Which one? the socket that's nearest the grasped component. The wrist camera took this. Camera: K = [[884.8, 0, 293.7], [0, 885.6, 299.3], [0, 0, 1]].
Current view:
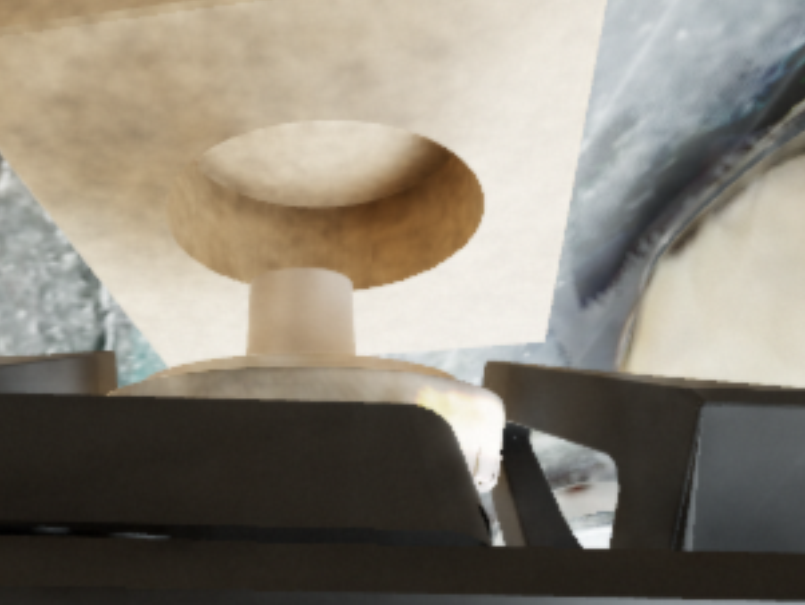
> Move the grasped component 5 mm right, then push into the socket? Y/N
No. Swing the grasped component's tail end 9° to the near side, pivoting on its leading end. Then make that move, and guide it straight in.
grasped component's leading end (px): [300, 283]
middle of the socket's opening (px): [324, 220]
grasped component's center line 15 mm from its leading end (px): [300, 362]
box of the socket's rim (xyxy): [164, 120, 484, 292]
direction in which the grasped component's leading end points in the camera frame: [0.00, -0.95, 0.31]
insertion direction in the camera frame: [-0.01, -0.89, 0.45]
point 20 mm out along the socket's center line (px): [326, 314]
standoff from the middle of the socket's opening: 13 mm
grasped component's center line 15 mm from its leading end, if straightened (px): [301, 357]
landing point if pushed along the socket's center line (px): [300, 221]
